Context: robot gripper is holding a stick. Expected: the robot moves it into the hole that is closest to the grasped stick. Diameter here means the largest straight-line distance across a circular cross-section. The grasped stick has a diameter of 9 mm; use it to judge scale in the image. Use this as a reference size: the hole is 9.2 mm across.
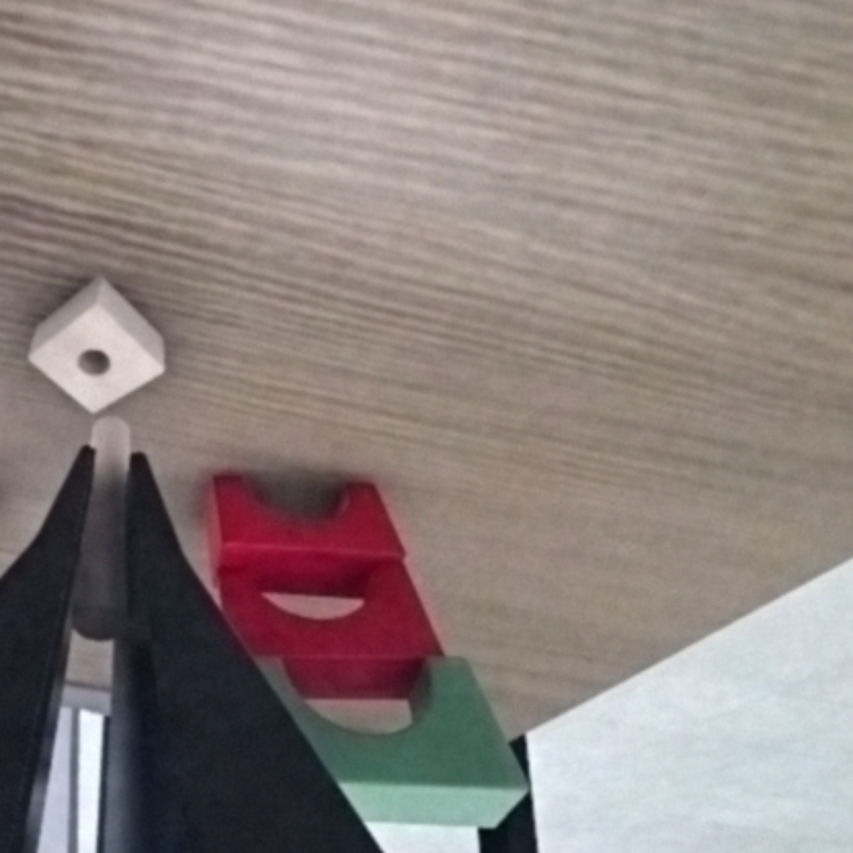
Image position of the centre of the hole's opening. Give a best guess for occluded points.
(93, 363)
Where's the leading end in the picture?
(111, 430)
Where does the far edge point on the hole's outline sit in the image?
(92, 376)
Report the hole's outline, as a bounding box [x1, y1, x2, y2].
[77, 350, 109, 376]
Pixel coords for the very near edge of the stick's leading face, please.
(113, 415)
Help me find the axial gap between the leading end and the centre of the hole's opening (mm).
28.0
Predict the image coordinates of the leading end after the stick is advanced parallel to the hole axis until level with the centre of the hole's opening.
(116, 359)
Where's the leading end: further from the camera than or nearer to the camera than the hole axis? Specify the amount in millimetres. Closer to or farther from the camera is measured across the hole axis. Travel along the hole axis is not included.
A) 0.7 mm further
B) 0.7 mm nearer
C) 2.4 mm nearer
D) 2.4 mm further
C
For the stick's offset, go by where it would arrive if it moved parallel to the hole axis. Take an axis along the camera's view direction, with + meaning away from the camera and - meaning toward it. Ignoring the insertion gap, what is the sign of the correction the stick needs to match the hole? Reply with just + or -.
+
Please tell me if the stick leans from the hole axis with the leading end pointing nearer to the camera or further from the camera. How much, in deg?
7.8° further
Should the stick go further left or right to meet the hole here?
left
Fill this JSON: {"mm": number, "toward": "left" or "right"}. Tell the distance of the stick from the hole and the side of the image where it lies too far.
{"mm": 6.4, "toward": "right"}
